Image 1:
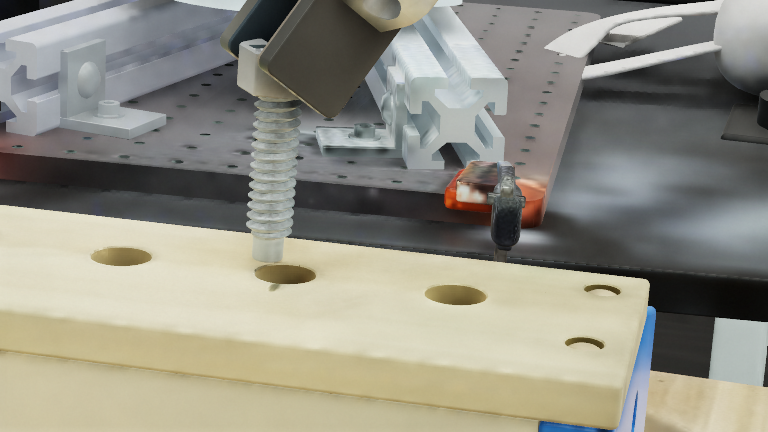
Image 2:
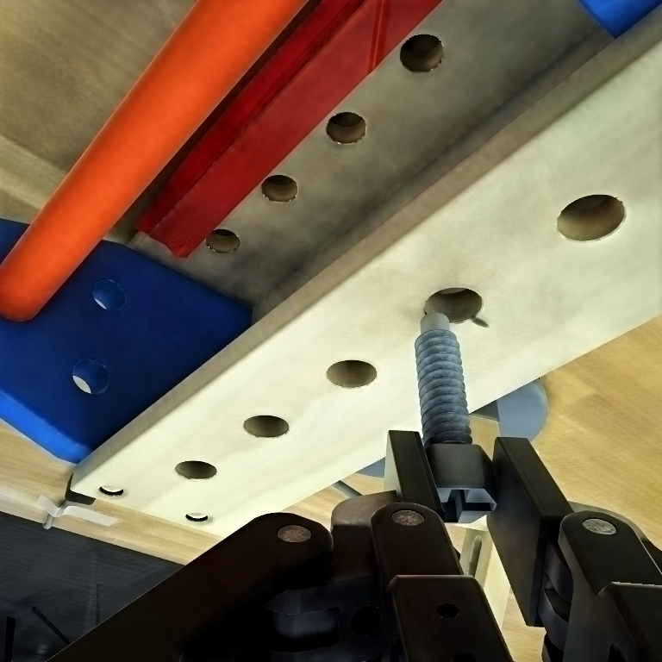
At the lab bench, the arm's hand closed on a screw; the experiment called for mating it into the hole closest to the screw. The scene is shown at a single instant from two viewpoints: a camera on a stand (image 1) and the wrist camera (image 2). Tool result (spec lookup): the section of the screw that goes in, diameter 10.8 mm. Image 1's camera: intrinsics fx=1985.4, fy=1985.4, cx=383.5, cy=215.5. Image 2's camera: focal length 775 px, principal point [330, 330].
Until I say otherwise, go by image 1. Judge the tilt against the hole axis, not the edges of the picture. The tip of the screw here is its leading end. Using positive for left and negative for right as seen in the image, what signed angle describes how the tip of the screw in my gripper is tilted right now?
2.0°
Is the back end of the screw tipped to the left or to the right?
right
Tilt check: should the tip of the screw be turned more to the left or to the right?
right
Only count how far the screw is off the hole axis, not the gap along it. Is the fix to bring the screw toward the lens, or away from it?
Toward the lens, 3 mm.
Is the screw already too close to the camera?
No
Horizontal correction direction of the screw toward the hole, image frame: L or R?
R
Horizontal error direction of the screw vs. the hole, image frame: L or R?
L
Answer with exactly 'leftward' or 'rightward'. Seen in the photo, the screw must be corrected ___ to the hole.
rightward
